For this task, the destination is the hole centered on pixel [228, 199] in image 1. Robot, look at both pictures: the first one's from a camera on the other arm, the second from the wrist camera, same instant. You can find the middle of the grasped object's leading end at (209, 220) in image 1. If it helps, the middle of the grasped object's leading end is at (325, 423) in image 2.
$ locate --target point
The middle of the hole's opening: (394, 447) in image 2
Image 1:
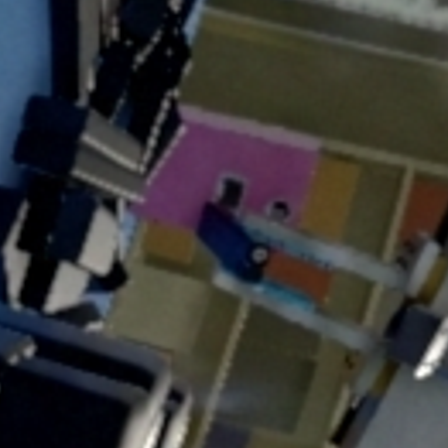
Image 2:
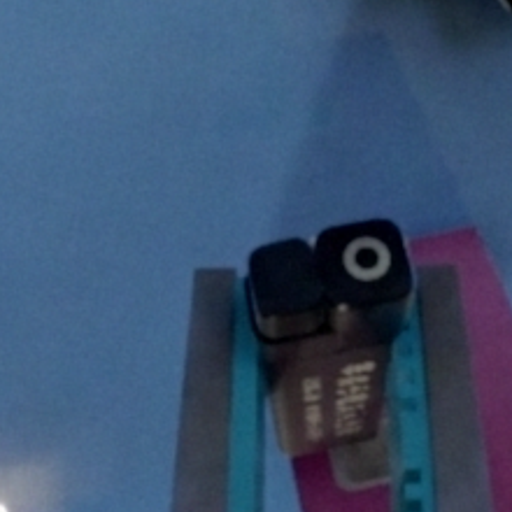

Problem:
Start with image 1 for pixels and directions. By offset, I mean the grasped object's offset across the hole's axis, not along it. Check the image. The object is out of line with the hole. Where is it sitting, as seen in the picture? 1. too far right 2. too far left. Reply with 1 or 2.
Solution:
2
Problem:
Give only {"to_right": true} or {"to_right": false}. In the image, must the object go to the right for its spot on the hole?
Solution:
{"to_right": true}
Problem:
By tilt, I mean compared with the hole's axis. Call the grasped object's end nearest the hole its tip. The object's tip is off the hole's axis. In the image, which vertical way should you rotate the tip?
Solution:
Down
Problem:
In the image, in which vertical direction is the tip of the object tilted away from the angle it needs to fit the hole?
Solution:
Up
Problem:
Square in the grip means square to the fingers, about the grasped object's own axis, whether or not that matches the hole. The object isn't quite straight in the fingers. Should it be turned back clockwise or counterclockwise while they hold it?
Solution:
It should be turned back clockwise, 10 degrees.
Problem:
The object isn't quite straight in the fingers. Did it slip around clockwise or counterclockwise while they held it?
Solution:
It slipped around counterclockwise, 10 degrees.
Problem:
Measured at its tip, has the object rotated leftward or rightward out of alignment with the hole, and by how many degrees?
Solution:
Leftward, 22°
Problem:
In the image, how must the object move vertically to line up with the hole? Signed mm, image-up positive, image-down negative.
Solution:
+10.0 mm
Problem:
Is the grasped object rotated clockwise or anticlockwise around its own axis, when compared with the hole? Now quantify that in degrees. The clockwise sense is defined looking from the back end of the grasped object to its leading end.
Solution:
Clockwise, 1°
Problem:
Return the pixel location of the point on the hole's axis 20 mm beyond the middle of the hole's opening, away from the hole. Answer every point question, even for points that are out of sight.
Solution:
(224, 207)
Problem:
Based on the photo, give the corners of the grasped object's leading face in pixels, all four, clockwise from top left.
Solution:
(204, 199), (225, 203), (213, 241), (193, 237)
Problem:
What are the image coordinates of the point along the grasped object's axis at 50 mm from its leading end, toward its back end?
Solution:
(238, 247)
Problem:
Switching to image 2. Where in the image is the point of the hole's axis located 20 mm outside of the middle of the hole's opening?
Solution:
(387, 386)
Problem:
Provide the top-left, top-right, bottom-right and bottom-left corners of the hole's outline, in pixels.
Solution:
(335, 435), (438, 411), (455, 460), (347, 486)
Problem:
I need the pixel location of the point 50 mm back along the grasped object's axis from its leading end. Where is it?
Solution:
(326, 342)
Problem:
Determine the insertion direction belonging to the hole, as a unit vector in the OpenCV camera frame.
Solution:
[0.18, 0.59, 0.79]
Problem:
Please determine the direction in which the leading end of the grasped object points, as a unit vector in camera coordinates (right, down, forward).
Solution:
[0.06, 0.26, 0.96]
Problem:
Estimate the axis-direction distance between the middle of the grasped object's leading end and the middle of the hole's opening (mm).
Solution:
4.8 mm
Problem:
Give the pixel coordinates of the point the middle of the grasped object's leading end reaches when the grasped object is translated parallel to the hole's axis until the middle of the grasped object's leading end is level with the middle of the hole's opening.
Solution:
(328, 436)
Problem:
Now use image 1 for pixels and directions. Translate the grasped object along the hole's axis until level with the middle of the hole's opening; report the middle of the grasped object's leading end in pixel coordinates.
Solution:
(210, 218)
